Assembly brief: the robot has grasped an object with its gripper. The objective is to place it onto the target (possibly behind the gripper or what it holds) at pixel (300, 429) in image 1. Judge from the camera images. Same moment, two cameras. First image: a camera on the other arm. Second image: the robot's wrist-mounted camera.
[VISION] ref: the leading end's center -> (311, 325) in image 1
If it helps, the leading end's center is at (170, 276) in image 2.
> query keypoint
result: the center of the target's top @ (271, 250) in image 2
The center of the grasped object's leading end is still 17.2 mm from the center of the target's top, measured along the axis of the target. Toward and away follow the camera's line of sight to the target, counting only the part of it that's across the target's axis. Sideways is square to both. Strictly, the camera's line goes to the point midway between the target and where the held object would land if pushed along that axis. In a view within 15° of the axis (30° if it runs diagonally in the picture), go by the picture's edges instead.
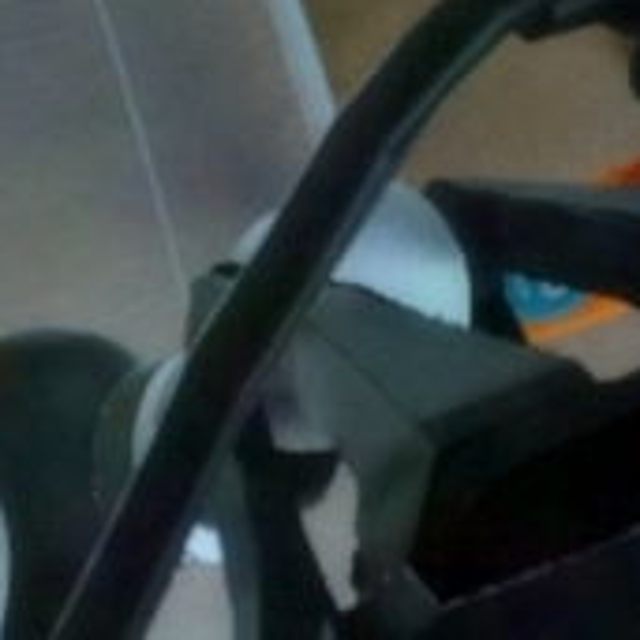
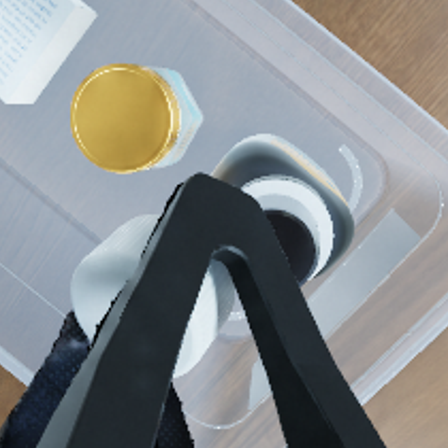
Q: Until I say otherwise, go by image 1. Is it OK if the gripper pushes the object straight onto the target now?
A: Not yet. Swing the object's rear end 23 degrees away from the viewer, pivoting on its leading end. Shift the object 12 mm toward the bottom of the picture and 17 mm away from the viewer. Then guide it straight on.
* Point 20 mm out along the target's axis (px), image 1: (414, 396)
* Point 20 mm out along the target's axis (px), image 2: (267, 276)
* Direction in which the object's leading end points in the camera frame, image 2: [0.46, -0.46, 0.76]
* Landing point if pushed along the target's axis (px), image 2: (186, 255)
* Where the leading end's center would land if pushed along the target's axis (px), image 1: (213, 356)
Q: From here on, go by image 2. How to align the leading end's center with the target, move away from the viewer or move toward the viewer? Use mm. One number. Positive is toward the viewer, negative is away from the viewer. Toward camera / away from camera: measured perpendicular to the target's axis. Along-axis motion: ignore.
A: +10
